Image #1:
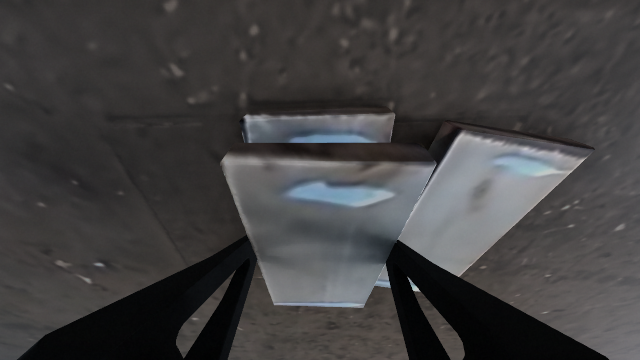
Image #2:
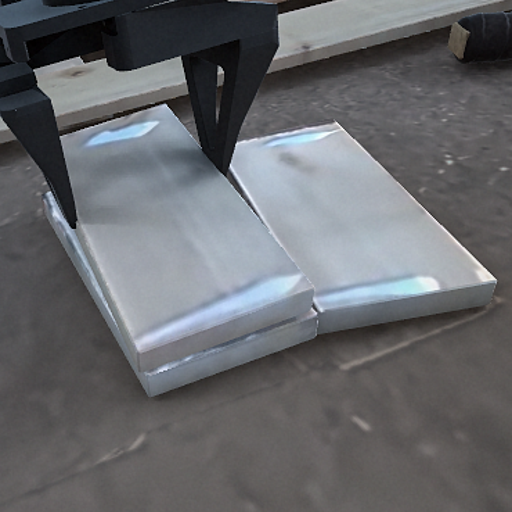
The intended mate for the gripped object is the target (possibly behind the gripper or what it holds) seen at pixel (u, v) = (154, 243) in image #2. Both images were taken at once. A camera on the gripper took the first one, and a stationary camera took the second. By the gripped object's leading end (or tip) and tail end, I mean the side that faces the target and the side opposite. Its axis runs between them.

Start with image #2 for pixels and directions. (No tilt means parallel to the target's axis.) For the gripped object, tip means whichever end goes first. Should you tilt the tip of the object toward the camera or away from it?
toward
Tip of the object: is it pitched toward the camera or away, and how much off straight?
Away, 7°
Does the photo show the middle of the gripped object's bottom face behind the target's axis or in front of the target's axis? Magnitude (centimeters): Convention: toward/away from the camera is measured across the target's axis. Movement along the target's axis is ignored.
0.11 cm in front
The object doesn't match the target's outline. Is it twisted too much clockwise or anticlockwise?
clockwise
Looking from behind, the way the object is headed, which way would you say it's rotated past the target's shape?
Clockwise.
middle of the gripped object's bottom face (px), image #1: (320, 243)
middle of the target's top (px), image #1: (319, 227)
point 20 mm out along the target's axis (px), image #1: (319, 252)
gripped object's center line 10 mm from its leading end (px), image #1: (320, 257)
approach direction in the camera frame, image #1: [0.01, -0.56, 0.83]
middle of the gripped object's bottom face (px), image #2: (155, 225)
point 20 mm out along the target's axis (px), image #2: (151, 211)
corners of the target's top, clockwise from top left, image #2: (36, 194), (158, 154), (319, 313), (148, 380)
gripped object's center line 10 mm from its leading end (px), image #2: (154, 210)
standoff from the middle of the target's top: 1.22 cm
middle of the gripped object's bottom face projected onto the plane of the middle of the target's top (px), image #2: (157, 245)
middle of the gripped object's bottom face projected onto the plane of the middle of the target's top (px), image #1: (320, 229)
